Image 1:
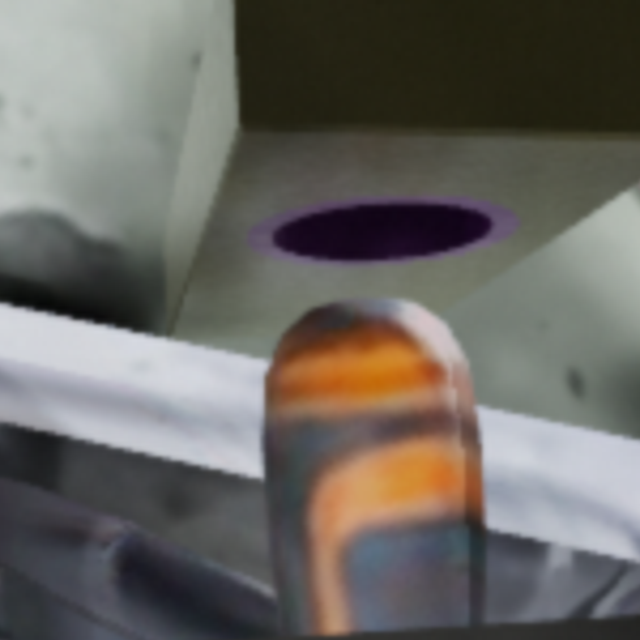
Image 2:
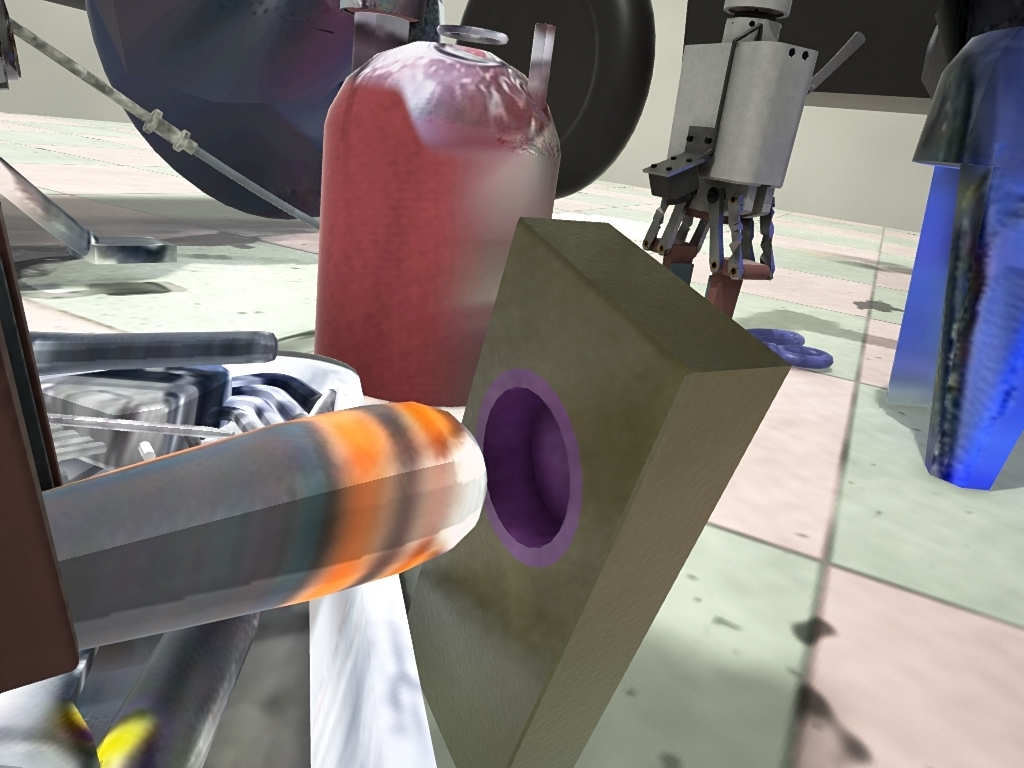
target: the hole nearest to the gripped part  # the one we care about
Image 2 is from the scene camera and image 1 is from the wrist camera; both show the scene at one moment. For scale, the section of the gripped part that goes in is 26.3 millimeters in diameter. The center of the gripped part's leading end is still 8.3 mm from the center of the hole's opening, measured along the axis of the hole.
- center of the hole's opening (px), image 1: (382, 234)
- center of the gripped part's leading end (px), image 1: (362, 299)
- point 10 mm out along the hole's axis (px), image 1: (387, 310)
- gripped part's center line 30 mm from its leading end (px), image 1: (377, 534)
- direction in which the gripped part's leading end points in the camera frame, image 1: [-0.06, -1.00, 0.04]
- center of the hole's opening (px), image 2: (522, 467)
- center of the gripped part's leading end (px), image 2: (473, 464)
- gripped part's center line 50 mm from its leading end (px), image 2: (163, 543)
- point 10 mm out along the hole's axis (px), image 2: (473, 473)
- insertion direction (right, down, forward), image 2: [0.85, -0.06, 0.52]
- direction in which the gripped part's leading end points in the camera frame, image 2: [0.86, -0.17, 0.48]
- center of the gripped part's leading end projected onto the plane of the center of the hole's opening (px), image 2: (513, 459)
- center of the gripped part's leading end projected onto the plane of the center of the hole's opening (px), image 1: (358, 236)

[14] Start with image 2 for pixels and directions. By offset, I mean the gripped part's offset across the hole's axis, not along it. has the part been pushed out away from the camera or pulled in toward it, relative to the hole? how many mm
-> pushed out away from the camera, 2.7 mm

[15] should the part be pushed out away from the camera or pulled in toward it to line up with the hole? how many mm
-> pulled in toward the camera, 2.7 mm

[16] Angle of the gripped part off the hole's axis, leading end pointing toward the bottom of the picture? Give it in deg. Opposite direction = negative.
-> -6

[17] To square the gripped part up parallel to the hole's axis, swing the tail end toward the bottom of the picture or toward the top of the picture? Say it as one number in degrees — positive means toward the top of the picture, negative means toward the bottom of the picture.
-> +6

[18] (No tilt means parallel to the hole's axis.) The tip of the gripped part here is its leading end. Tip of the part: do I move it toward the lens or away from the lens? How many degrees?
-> Away from the lens, 3°

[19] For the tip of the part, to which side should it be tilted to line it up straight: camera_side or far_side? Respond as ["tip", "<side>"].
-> ["tip", "far_side"]
